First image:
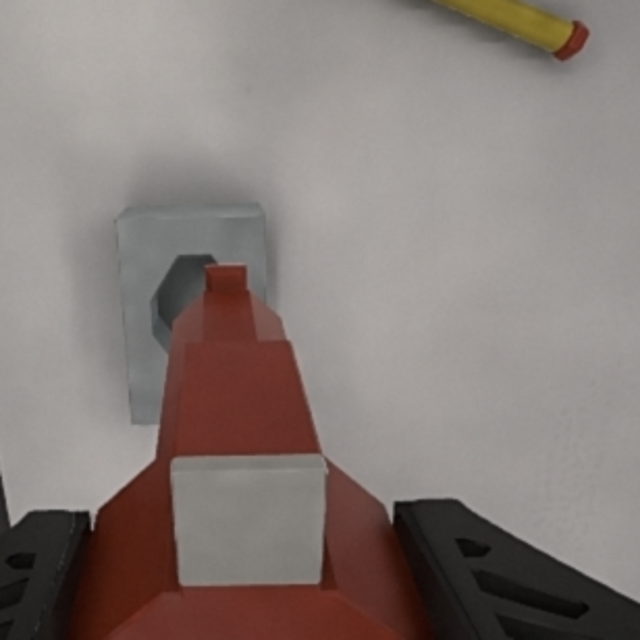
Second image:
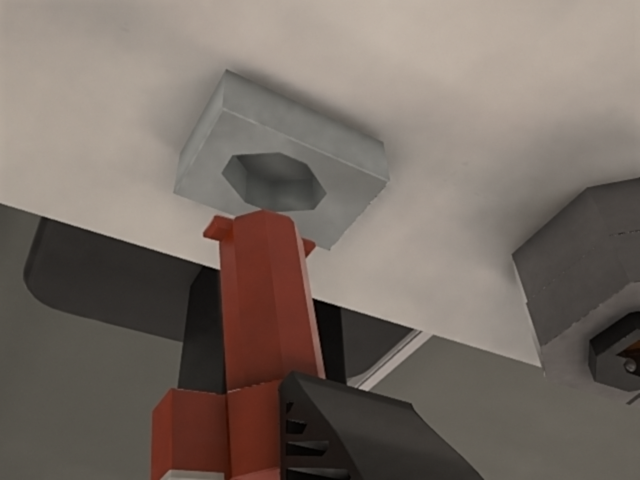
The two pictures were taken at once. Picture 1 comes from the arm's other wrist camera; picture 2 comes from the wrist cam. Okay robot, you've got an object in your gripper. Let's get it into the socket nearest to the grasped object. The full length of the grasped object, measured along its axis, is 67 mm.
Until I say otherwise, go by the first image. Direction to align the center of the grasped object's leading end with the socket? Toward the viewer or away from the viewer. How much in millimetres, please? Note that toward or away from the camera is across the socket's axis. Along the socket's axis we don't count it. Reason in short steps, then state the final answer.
The first image: leading end at (227, 331), socket at (196, 316)
The second image: leading end at (260, 233), socket at (275, 183)
Let g be the gap along the axis, d the offset away from the first image's camera, and s the offset to the right in the first image
s ≈ 6.6 mm
In the first image it looks 2.4 mm out along the axis: 0.34 g + 0.94 d - 0.07 s = 2.4
In the second image it looks 12.9 mm out along the axis: 0.67 g + 0.37 d - 0.64 s = 12.9
Solving: g = 29.8 mm, d = -7.7 mm
=> Away, 7.7 mm

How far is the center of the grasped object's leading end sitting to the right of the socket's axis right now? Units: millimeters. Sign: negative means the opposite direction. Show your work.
Leading end at (227, 331), socket at (196, 316)
Gap along the axis ≈ 30.3 mm
Pushed straight in, it lands at (223, 285)
Its miss has a component of 26.7 px to the right
Scale that way ≈ 4.02 px/mm
Offset = 26.7 / 4.02 = 6.6 mm
=> +6.6

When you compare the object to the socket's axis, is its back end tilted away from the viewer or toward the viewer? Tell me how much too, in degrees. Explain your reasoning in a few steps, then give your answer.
If it were straight, the object would be seen about 22° from end-on
It's seen about 28° from end-on
Its back end leans 28 - 22 = 6° away from the viewer, so its leading end points toward the viewer
=> Away, 6 degrees

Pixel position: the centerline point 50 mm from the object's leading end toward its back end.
(240, 548)

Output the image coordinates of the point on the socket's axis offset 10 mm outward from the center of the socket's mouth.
(195, 331)

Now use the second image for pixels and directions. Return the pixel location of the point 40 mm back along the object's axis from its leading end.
(275, 370)

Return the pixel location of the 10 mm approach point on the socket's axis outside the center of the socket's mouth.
(274, 206)

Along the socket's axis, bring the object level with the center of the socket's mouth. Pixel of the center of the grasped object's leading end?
(262, 158)
